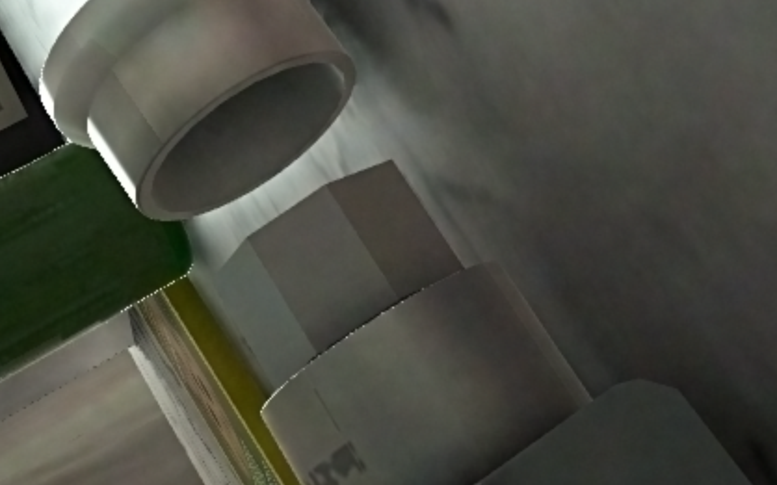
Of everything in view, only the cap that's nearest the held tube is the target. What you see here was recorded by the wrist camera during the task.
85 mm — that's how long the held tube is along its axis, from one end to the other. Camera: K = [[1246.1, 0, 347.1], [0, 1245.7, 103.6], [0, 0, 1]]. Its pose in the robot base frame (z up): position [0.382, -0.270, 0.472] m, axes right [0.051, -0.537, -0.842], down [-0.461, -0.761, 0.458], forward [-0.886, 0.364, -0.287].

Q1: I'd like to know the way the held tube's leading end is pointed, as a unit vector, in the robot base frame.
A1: [0.07, 1.00, -0.01]
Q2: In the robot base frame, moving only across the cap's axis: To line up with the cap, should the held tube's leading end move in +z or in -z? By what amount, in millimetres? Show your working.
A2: Move right ≈ 0.0 mm, along [0.24, 0.03, -0.97]
Move away from the camera ≈ 3.0 mm, along [-0.97, 0.01, -0.24]
z: 0.0 × -0.97 + 3.0 × -0.24 = -0.7 mm
=> -z, 0.7 mm
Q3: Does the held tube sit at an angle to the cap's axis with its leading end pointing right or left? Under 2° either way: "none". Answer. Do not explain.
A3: right
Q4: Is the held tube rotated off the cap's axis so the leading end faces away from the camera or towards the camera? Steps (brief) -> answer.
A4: If it were straight, the held tube would be seen about 73° from end-on
It's seen about 76° from end-on
Its rear end leans 76 - 73 = 3° away from the camera, so its leading end points towards the camera
=> towards
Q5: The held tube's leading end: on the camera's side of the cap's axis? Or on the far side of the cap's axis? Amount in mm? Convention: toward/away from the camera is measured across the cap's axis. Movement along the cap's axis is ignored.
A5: camera's side, 3.0 mm
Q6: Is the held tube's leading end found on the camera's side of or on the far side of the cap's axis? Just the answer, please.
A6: camera's side
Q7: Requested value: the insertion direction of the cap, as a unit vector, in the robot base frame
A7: [0.00, 1.00, 0.03]
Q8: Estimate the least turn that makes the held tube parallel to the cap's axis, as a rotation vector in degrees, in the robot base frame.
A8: [2, 0, 4]
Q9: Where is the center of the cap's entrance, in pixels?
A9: (250, 140)
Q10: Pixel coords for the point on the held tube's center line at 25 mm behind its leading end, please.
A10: (441, 433)
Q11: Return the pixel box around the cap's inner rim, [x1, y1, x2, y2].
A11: [152, 63, 344, 211]
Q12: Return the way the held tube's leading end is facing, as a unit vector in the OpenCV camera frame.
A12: [-0.53, -0.80, 0.30]
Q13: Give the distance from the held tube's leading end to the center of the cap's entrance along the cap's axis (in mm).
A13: 13.1 mm
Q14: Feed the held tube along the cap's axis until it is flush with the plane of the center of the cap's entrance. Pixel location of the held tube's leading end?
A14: (244, 131)
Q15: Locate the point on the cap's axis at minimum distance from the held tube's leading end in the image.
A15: (315, 232)
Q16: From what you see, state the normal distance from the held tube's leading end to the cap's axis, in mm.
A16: 3.0 mm
